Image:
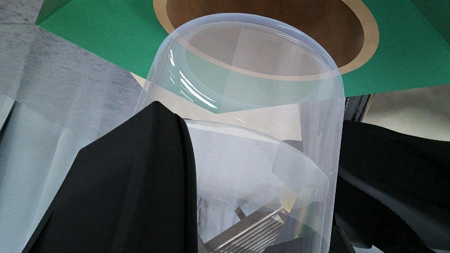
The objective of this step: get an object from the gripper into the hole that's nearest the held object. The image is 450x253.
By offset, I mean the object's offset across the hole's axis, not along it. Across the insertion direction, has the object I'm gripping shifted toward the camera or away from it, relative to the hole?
It has shifted away from the camera.
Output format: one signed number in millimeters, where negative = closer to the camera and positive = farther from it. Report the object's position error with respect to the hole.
3.6
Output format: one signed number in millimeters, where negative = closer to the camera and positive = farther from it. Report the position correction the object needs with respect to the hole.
-3.6
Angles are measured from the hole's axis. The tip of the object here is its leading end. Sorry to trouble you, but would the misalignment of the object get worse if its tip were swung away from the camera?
Yes
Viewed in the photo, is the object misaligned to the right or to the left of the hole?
Left
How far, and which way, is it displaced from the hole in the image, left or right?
0.6 mm left
